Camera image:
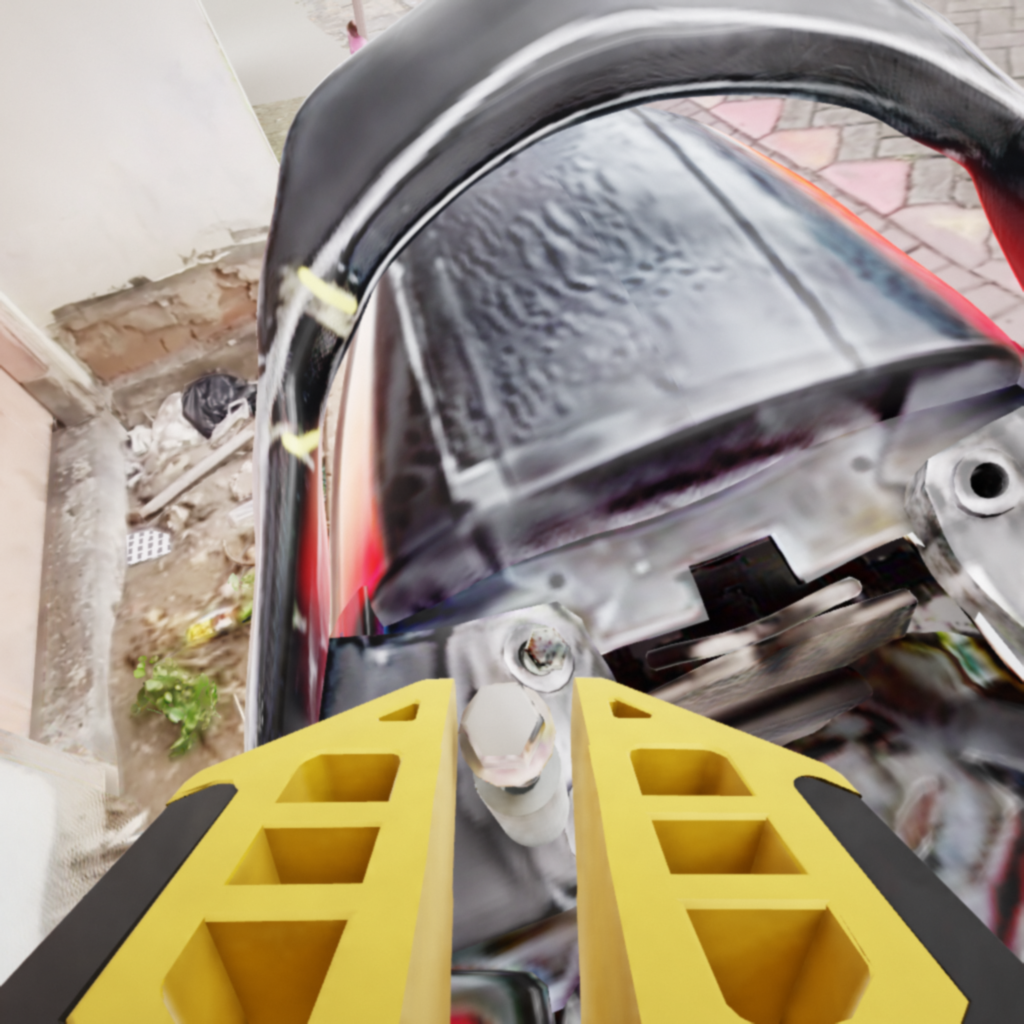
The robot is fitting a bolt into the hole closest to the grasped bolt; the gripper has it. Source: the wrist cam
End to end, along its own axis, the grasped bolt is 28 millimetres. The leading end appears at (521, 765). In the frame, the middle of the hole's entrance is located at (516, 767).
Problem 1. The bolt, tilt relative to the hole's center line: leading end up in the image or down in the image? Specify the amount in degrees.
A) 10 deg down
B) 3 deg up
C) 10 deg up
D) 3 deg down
B
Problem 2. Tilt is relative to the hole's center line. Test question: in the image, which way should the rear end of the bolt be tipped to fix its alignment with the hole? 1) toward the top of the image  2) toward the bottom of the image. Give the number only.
1
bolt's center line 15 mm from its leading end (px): (512, 744)
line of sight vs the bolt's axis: 12 deg
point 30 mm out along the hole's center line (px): (492, 710)
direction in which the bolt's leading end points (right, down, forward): [0.10, 0.53, 0.84]
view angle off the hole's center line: 15 deg
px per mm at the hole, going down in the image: 6.1
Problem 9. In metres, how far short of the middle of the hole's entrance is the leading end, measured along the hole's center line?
Can't tell exactly when looking along the axis: probably 0.0000 to 0.0100 m. A side view would settle it.
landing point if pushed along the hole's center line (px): (523, 768)
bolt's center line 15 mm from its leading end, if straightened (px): (511, 739)
